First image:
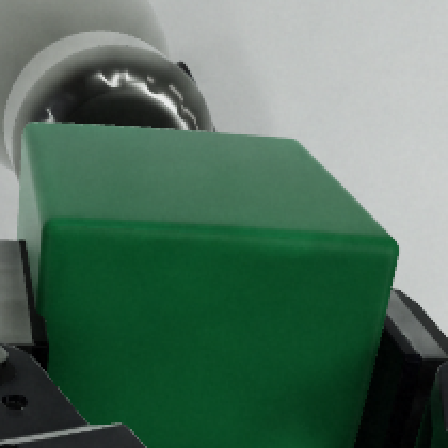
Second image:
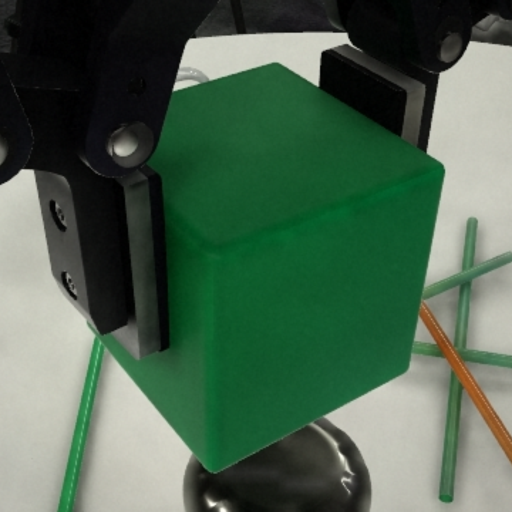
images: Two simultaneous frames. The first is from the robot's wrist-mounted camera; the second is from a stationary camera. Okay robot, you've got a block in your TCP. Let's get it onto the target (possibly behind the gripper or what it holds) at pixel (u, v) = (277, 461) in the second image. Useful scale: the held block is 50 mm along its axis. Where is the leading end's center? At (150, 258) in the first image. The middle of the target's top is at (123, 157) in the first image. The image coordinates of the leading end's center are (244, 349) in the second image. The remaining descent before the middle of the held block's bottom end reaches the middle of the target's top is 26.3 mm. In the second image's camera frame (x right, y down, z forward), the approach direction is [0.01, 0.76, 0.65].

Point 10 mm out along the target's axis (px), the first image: (134, 171)
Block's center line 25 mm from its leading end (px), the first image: (175, 319)
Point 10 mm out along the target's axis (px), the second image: (278, 432)
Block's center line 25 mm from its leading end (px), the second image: (246, 254)
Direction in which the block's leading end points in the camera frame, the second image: [-0.02, 0.80, 0.60]
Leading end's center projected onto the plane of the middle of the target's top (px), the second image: (244, 429)
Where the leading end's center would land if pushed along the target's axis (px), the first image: (122, 212)
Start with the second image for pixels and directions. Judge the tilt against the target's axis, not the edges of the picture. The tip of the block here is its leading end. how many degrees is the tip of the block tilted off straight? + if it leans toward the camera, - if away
+3°
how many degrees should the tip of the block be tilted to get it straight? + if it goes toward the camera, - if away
-3°
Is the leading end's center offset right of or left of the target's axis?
Left
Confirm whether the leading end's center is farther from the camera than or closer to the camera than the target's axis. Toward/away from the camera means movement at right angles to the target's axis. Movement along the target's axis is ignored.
Farther
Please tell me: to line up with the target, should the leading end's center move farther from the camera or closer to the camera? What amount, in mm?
9 mm closer
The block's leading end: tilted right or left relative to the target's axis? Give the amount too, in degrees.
2 deg left
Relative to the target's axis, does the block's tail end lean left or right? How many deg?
2 deg right
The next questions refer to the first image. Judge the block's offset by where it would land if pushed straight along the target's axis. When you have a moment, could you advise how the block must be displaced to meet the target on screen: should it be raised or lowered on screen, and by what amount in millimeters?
Raised, 12 mm
